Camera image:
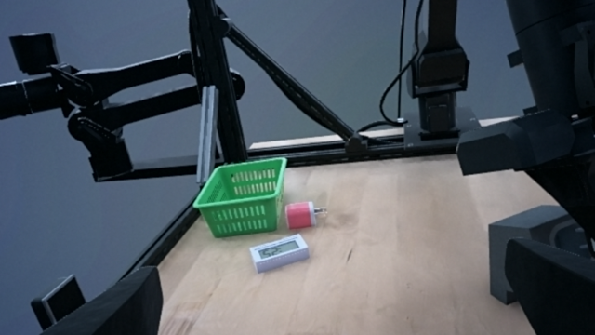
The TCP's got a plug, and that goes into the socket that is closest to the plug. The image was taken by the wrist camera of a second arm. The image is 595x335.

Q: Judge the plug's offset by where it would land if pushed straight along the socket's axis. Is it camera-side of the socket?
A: Yes.

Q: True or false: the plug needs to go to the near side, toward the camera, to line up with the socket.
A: False

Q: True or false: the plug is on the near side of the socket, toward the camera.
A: True

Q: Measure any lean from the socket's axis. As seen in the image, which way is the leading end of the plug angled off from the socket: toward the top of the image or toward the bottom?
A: bottom

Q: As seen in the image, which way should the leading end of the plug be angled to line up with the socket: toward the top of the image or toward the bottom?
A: top

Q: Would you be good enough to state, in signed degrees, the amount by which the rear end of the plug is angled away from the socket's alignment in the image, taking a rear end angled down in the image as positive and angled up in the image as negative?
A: -5.3°

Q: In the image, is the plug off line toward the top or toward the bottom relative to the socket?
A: Toward the top

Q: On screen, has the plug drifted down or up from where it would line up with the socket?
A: Up

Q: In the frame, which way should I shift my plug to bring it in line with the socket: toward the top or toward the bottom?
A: bottom
